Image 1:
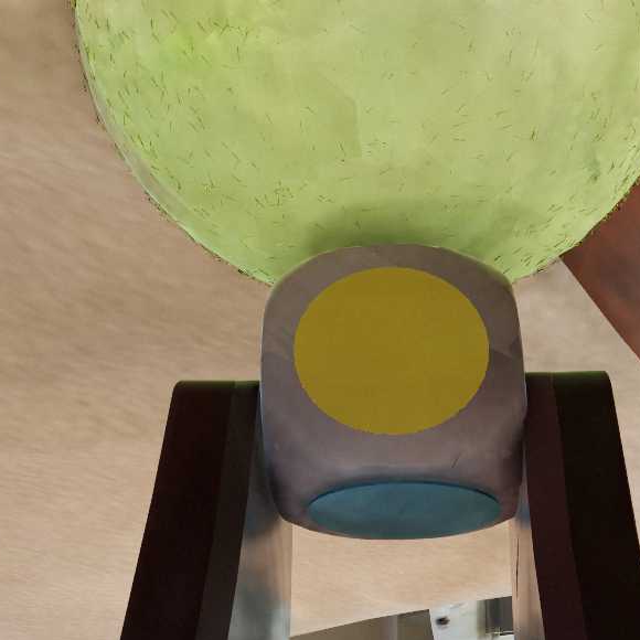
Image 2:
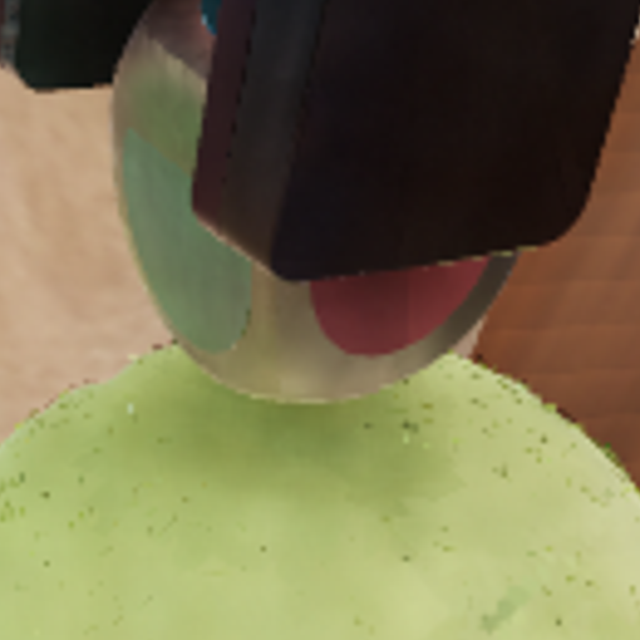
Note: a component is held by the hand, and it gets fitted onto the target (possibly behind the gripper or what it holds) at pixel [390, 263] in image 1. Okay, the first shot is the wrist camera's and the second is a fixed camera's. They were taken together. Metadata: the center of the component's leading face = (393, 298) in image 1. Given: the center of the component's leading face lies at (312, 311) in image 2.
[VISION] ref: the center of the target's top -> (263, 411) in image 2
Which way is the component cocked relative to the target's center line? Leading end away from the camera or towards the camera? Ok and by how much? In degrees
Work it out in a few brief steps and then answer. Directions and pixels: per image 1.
If it were straight, the component would be seen about 59° from end-on
It's seen about 60° from end-on
Its tail end leans 60 - 59 = 1° away from the camera, so its leading end points towards the camera
=> 1° towards
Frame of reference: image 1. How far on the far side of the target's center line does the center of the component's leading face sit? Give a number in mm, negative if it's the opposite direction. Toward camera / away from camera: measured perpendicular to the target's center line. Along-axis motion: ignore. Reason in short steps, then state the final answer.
Image 1: leading end at (393, 298), target at (390, 263)
Image 2: leading end at (312, 311), target at (263, 411)
Let g be the gap along the axis, d the offset away from image 1's camera, and s the offset to the right in image 1
s ≈ 0.2 mm
In image 1 it looks 3.0 mm out along the axis: 0.84 g + 0.54 d = 3.0
In image 2 it looks 3.3 mm across the axis (right is positive): -0.88 d + 0.48 s = 3.3
Solving: g = 5.9 mm, d = -3.6 mm
=> -3.6
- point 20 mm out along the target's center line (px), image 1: (393, 464)
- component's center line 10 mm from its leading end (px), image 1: (394, 402)
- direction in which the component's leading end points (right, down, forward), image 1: [-0.03, -0.89, 0.45]
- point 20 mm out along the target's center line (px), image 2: (252, 114)
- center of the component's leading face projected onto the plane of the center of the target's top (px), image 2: (314, 392)
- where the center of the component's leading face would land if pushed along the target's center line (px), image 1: (392, 241)
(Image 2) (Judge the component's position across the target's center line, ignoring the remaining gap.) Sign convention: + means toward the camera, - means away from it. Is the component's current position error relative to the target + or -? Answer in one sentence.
The error is -.
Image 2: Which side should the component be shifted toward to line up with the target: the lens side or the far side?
the lens side
